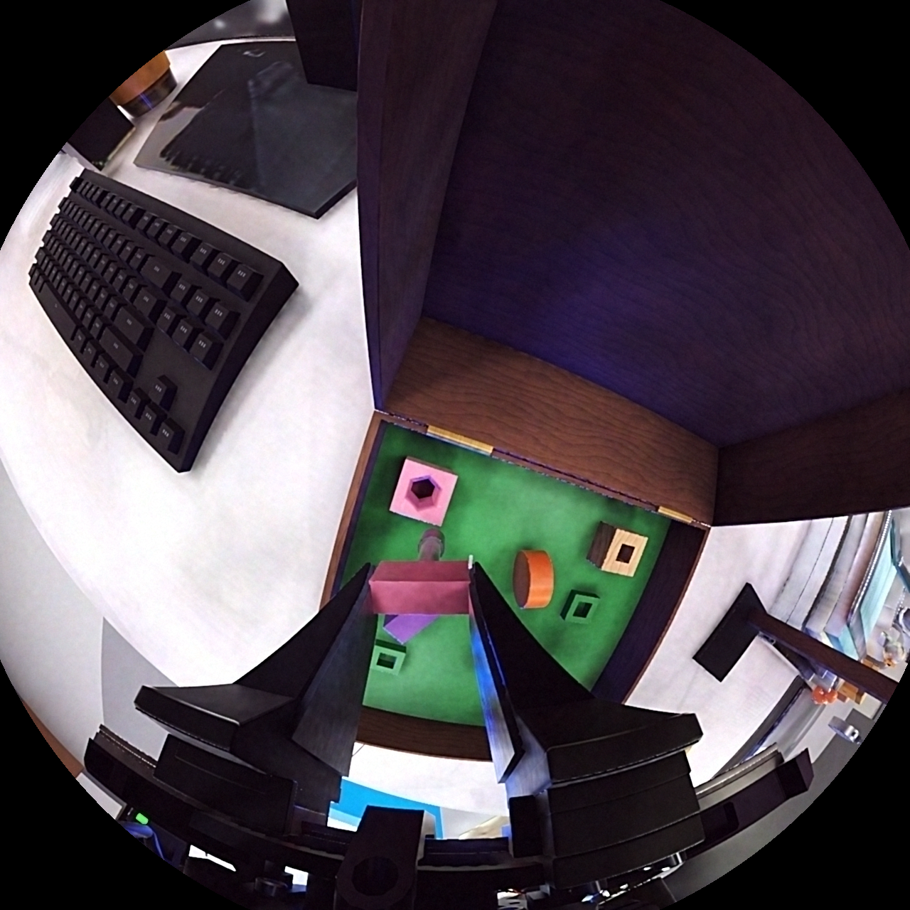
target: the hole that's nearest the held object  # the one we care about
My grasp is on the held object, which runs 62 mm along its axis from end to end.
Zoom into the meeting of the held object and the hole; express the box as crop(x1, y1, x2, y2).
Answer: crop(330, 410, 540, 620)
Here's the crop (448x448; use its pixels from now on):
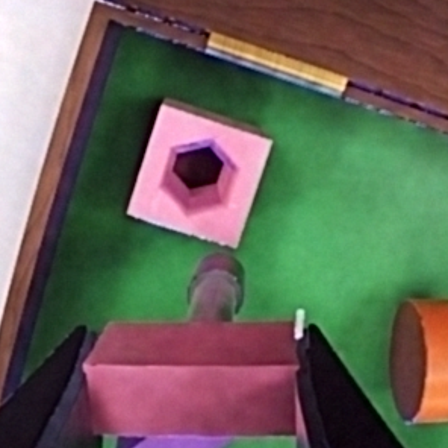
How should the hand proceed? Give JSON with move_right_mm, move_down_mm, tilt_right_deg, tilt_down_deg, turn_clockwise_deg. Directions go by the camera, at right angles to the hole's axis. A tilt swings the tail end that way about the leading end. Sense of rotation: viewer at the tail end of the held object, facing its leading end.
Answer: {"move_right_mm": -4.0, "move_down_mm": -20.7, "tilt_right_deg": 6, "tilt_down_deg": 1, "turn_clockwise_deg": 0}
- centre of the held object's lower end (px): (219, 276)
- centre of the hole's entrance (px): (199, 178)
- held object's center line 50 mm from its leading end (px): (199, 369)
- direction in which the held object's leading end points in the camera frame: [0.00, -0.05, 1.00]
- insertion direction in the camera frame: [-0.10, -0.06, 0.99]
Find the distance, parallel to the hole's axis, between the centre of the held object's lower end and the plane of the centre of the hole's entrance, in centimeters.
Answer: Can't tell exactly from nearly end-on: roughly 0.20 to 1.90 cm. A look from the side would settle it.
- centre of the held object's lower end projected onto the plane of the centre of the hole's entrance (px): (218, 267)
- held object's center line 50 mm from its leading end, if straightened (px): (234, 374)
